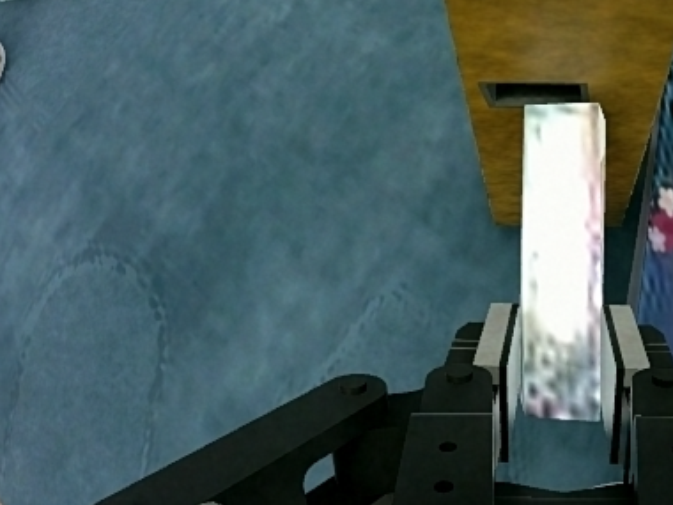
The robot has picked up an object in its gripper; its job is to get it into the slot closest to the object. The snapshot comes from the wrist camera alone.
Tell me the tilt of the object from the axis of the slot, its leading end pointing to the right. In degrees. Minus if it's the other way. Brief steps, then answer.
Leading end at [564, 108]
50 mm back along its center line: [560, 296]
If it were straight, that would be at [563, 291]
The difference has a component of 2.2 px to the left
At about 4.09 px/mm, that's 2.2 / 4.09 = 0.5 mm
Its back end leans asin(0.5 / 50) = 1° that way, so its leading end points to the right
Answer: 1
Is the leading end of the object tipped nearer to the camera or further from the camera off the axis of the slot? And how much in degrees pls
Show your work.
If it were straight, the object would be seen about 60° from end-on
It's seen about 69° from end-on
Its back end leans 69 - 60 = 9° further from the camera, so its leading end points nearer to the camera
Answer: 9° nearer
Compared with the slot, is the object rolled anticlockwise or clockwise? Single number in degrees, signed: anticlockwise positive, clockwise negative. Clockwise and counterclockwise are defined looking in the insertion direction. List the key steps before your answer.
Across its leading end, its midline runs from [527, 108] to [601, 107]
Matched to the slot, that would run from [526, 107] to [601, 109]
So it's rolled about 7° anticlockwise
Answer: 7
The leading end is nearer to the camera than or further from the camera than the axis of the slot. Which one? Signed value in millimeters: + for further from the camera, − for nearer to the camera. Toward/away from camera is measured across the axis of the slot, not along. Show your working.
Leading end at [564, 108], slot at [535, 95]
Gap along the axis ≈ 1.2 mm
Pushed straight in, it lands at [564, 104]
Its miss has a component of 8.4 px further from the camera
Scale that way ≈ 1.92 px/mm
Offset = 8.4 / 1.92 = 4.4 mm
Answer: 4.4
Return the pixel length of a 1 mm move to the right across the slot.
3.8
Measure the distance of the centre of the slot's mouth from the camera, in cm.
17.1 cm
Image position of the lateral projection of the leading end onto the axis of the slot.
[535, 99]
